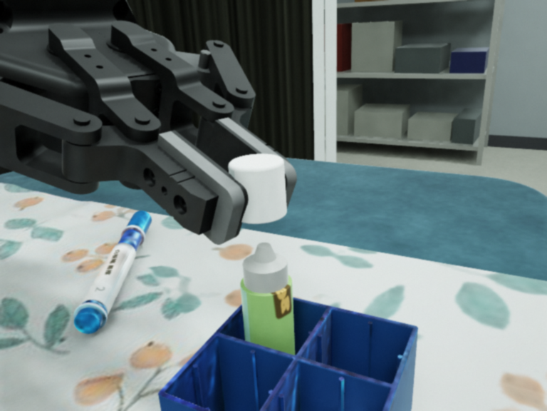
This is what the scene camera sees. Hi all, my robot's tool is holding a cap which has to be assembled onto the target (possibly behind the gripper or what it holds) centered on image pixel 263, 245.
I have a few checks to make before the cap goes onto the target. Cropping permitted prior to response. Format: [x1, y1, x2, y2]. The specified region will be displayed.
[190, 140, 330, 280]
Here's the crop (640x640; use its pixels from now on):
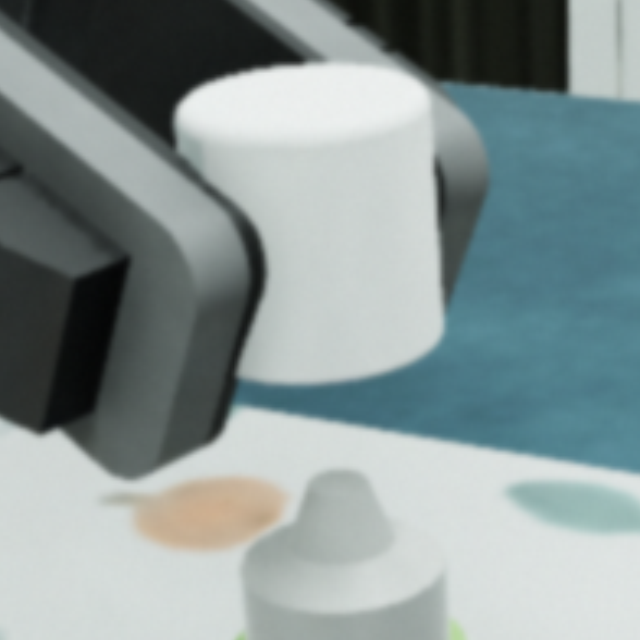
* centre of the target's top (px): (338, 482)
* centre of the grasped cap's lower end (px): (320, 338)
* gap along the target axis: 9.9 mm
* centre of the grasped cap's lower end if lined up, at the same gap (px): (330, 357)
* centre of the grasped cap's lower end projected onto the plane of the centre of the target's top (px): (328, 461)
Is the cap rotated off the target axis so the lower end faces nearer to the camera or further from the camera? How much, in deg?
1 degree nearer
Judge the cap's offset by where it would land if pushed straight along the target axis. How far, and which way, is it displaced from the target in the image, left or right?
0.6 mm left
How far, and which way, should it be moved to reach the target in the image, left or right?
0.6 mm right
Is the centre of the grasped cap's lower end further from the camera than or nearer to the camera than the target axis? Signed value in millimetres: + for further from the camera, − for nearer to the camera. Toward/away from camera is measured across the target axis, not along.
3.6
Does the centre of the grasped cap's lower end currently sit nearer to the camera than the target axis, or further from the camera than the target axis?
further
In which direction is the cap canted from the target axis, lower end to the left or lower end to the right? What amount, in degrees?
1 degree right
